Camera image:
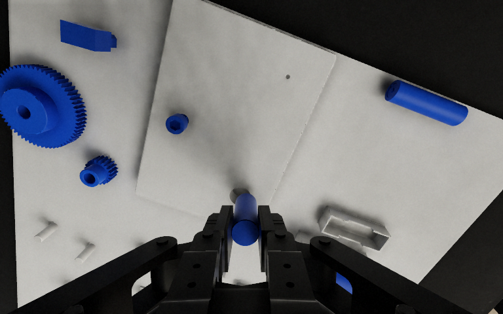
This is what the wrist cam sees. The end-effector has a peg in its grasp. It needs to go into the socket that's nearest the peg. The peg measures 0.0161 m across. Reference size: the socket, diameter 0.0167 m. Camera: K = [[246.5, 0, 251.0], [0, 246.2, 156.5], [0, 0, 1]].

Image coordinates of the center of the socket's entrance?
(240, 196)
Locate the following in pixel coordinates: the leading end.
(246, 203)
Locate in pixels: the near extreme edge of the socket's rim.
(241, 187)
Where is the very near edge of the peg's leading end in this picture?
(247, 193)
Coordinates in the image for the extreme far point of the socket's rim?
(238, 205)
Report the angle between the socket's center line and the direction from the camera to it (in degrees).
32 degrees
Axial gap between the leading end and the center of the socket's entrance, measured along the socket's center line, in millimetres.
9 mm
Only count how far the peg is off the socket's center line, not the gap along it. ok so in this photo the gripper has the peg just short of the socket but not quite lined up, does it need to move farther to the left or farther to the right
farther to the left
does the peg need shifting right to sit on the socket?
no
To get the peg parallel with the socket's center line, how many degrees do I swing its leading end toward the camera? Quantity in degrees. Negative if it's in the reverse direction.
+14
